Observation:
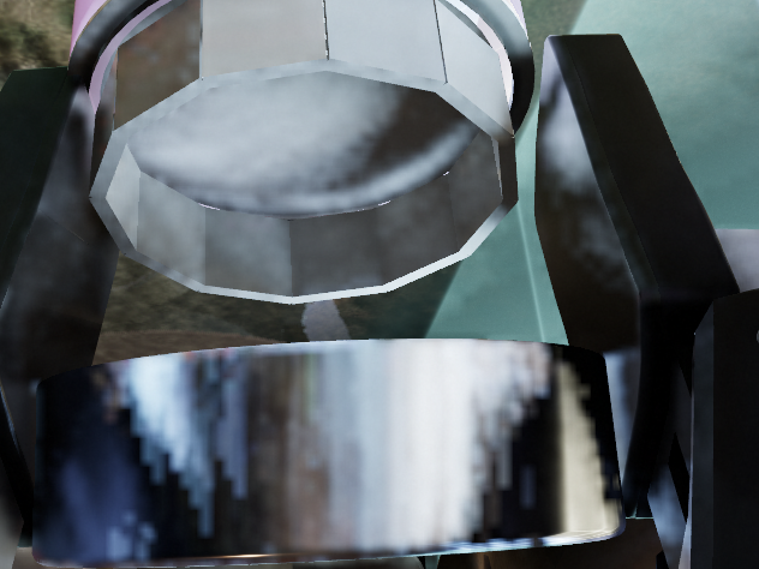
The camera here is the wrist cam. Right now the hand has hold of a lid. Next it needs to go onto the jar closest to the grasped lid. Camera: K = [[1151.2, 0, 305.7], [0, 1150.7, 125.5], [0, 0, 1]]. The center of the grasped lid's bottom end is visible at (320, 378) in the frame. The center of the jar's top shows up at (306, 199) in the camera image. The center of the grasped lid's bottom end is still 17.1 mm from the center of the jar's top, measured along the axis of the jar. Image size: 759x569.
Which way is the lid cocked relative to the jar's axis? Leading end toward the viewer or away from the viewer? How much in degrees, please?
Toward, 19.1°
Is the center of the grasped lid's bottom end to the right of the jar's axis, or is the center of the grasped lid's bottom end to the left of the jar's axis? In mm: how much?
Right, 0.4 mm
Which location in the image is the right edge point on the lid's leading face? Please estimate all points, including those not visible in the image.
(597, 364)
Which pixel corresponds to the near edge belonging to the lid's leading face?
(318, 340)
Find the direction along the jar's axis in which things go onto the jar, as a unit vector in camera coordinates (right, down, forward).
[-0.04, -0.79, 0.61]
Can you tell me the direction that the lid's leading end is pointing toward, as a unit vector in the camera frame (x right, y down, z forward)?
[-0.05, -0.95, 0.31]
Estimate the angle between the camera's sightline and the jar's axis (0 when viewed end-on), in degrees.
56.3°
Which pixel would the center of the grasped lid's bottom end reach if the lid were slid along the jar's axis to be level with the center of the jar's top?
(310, 196)
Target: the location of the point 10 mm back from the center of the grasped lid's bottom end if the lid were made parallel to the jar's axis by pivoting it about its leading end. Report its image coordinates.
(328, 505)
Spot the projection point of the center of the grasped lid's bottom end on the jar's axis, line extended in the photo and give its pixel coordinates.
(316, 380)
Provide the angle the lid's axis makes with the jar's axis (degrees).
19.1°
